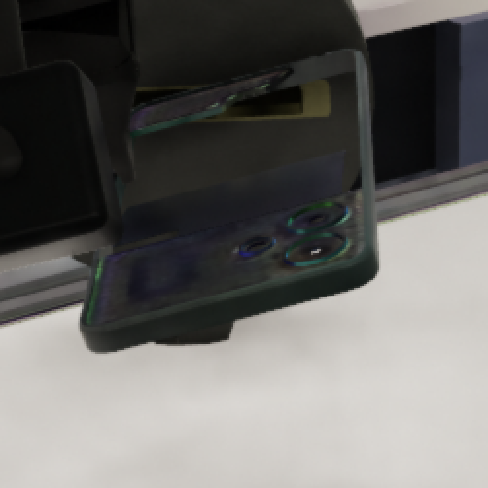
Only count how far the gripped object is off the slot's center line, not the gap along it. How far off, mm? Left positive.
-22.0 mm
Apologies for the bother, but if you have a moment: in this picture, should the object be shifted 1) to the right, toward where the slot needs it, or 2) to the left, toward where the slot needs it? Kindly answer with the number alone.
2
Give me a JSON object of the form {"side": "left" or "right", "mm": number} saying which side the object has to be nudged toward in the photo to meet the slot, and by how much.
{"side": "left", "mm": 22.0}
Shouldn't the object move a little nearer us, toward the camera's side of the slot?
No
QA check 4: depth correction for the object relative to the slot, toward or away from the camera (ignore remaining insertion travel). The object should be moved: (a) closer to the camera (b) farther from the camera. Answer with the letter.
b
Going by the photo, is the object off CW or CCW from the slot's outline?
It's off 14° CCW.
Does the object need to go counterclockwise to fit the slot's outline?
No
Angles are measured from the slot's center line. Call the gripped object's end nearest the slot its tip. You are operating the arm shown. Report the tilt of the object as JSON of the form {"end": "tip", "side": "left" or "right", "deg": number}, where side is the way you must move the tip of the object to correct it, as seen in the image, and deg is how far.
{"end": "tip", "side": "left", "deg": 3}
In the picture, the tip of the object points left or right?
right
